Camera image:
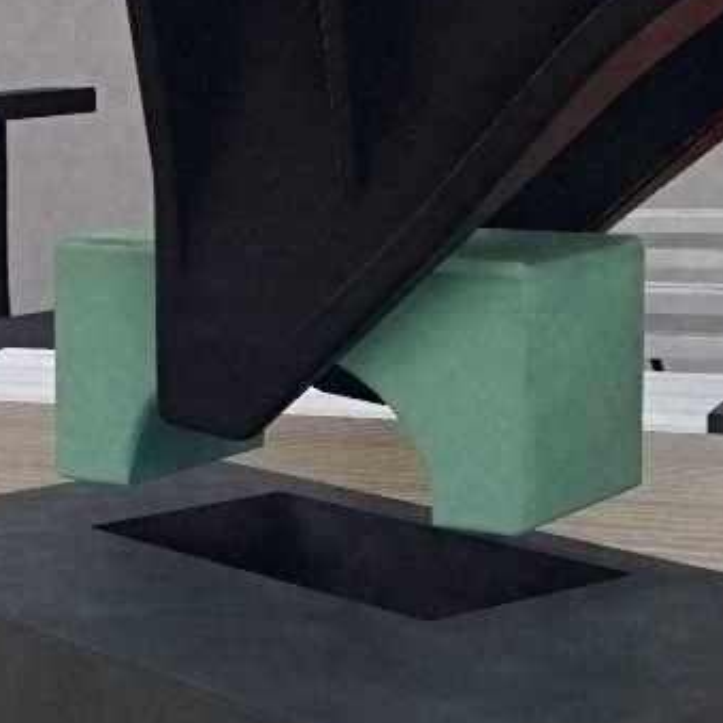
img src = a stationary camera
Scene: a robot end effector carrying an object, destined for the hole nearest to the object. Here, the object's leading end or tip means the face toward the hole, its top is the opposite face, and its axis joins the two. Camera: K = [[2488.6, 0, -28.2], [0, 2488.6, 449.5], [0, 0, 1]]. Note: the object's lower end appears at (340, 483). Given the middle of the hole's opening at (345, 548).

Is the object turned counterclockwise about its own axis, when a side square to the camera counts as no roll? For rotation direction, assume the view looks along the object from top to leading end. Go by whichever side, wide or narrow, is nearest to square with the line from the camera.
no
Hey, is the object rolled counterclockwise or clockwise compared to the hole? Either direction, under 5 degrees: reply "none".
counterclockwise
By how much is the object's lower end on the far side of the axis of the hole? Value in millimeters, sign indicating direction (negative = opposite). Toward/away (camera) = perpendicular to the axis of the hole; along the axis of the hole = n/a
-5.0
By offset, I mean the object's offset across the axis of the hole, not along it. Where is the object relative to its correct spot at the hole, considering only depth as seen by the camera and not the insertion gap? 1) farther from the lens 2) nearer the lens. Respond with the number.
2
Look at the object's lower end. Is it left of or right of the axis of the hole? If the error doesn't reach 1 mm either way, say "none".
none
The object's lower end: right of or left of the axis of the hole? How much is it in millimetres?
left, 0.4 mm
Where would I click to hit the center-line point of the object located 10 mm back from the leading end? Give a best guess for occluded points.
(340, 397)
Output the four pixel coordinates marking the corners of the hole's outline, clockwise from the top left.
(87, 526), (279, 490), (637, 574), (428, 622)
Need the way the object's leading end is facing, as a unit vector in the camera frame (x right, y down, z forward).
[0.03, 0.98, 0.19]
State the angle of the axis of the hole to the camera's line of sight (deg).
77 degrees
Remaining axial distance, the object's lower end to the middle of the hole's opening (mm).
9.0 mm
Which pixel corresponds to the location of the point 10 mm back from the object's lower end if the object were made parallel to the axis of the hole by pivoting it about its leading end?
(339, 397)
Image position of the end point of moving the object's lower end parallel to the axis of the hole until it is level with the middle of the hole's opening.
(341, 558)
